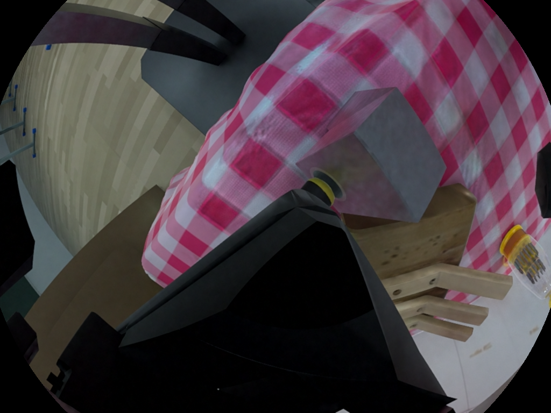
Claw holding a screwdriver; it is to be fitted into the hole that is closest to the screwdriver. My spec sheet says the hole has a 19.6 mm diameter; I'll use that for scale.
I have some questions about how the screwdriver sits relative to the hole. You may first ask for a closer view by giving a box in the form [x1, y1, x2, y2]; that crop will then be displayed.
[280, 150, 380, 250]
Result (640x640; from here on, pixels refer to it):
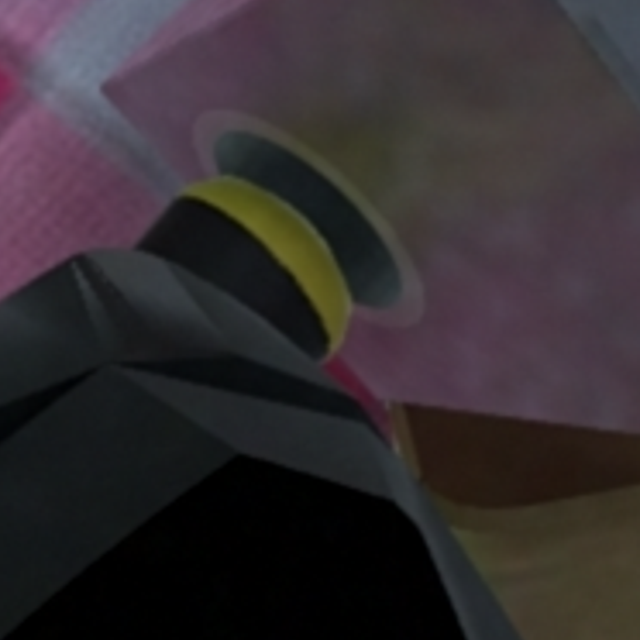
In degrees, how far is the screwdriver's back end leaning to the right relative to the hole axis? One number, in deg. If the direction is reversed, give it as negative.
-3
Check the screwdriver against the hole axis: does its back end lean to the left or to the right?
left
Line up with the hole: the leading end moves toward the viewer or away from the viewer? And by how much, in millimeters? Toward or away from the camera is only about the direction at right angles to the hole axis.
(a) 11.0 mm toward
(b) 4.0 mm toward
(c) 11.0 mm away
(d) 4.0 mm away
b
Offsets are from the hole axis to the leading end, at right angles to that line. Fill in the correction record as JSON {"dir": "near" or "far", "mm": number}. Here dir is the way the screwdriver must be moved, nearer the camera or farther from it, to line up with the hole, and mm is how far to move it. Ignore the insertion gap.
{"dir": "near", "mm": 4.0}
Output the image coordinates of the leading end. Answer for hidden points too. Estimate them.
(291, 238)
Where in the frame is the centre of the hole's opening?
(305, 222)
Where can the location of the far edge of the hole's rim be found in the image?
(278, 251)
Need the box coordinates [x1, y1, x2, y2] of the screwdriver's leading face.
[223, 164, 363, 310]
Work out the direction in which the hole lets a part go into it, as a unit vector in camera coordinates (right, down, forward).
[0.69, -0.71, 0.11]
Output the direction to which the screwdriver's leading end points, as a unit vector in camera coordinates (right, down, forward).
[0.73, -0.67, 0.11]
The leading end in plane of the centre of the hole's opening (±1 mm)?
yes
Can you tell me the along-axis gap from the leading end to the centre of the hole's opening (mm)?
0.4 mm
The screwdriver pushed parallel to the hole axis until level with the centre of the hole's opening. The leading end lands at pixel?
(294, 235)
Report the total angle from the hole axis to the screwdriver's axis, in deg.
3 degrees
